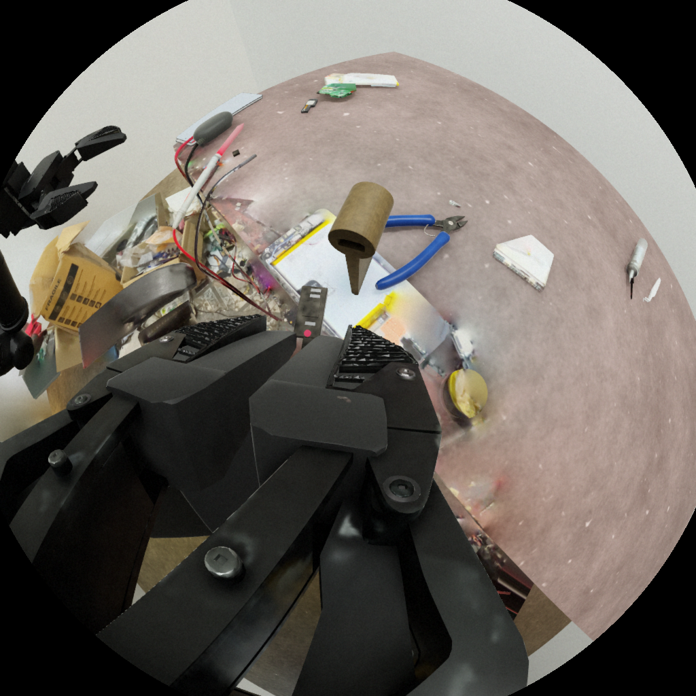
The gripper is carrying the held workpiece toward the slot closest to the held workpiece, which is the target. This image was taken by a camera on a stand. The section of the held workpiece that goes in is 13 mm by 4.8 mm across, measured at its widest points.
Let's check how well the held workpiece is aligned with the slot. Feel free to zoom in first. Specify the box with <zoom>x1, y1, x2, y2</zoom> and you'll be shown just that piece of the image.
<zoom>220, 180, 420, 380</zoom>
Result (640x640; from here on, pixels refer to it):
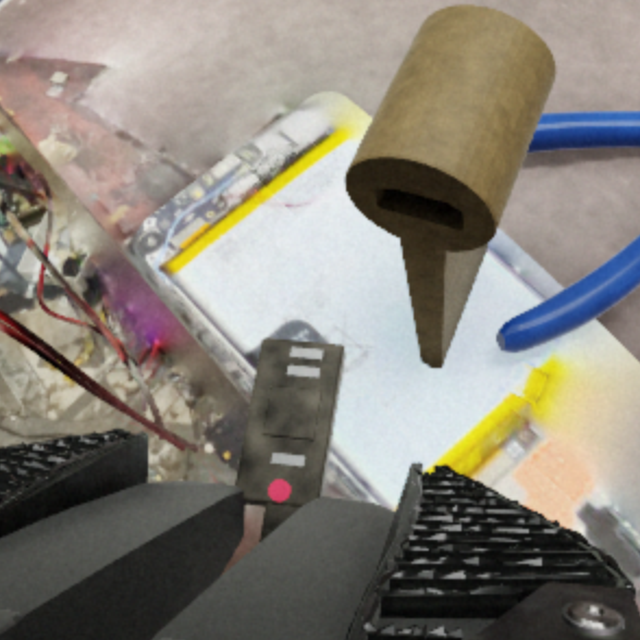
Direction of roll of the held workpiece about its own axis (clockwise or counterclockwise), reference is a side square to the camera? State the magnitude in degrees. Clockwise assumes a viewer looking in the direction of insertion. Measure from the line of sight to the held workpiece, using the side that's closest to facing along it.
counterclockwise, 12°
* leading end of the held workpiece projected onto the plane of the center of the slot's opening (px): [375, 187]
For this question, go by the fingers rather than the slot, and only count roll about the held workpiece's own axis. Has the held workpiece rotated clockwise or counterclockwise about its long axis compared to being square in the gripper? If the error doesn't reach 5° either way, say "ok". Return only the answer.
ok
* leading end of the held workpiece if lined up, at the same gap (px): [351, 364]
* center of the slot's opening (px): [418, 207]
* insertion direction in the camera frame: [0.34, -0.93, 0.16]
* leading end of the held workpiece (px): [304, 344]
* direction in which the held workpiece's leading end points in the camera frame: [0.13, -0.98, 0.16]
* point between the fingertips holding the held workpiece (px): [275, 520]
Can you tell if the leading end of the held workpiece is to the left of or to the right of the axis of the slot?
left
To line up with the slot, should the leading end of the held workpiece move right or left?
right
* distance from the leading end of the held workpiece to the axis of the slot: 8 mm
